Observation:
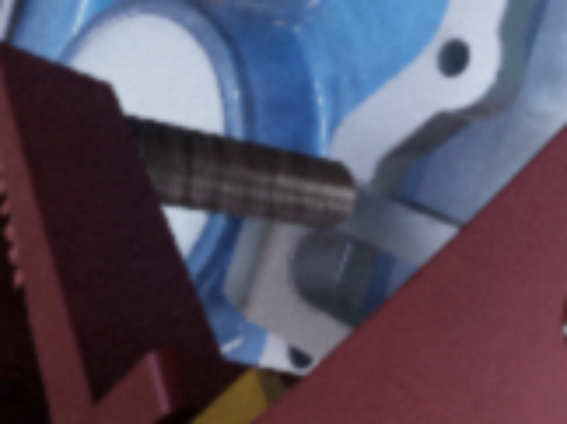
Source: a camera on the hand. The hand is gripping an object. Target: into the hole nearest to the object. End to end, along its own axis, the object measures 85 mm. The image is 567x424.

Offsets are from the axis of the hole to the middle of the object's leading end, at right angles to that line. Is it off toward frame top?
Yes
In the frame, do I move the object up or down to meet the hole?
down
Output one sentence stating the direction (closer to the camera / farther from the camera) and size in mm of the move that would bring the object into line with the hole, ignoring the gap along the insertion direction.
Move it 6.2 mm closer to the camera.
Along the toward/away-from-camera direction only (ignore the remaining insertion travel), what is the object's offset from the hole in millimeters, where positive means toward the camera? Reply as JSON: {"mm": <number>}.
{"mm": -6.2}
